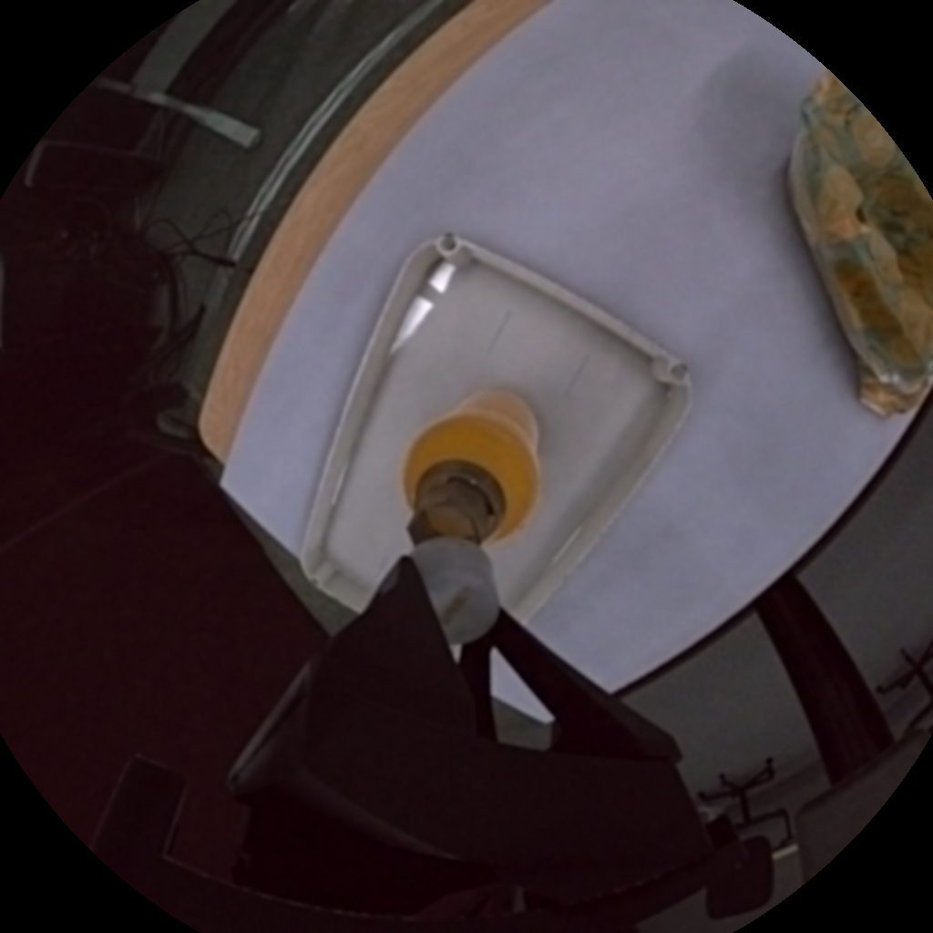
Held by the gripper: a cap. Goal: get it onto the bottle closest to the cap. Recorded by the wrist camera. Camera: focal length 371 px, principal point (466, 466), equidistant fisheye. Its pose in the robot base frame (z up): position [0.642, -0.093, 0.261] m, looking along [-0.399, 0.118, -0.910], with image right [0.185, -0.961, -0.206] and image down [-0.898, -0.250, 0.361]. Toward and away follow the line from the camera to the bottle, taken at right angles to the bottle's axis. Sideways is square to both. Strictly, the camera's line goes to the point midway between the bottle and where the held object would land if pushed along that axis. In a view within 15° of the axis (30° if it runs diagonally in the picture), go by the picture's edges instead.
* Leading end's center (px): (447, 575)
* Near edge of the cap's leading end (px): (463, 537)
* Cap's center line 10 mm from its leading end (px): (448, 594)
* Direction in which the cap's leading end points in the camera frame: [-0.08, -0.34, 0.94]
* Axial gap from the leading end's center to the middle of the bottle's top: 4.7 mm
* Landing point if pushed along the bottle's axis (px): (450, 567)
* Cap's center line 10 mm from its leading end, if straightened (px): (439, 594)

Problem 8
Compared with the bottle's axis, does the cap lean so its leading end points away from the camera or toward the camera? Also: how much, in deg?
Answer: Away, 8°

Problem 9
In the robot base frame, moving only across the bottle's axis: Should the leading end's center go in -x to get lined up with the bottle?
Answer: No

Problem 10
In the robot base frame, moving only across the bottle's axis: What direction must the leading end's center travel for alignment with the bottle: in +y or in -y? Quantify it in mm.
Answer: +y, 4.6 mm

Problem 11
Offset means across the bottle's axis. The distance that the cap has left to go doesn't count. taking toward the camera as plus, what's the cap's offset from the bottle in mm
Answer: -11.0 mm

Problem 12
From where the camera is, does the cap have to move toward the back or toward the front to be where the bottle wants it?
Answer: front

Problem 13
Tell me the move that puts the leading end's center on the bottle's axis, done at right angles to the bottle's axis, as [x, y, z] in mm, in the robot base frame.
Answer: [12.0, 4.6, 0.0]

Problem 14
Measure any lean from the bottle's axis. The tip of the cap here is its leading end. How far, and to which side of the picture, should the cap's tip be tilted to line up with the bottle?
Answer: 15° to the right

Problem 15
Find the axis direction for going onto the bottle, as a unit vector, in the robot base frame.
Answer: [0.00, 0.00, -1.00]

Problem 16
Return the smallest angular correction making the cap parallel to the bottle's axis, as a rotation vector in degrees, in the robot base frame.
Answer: [-16, -5, 0]
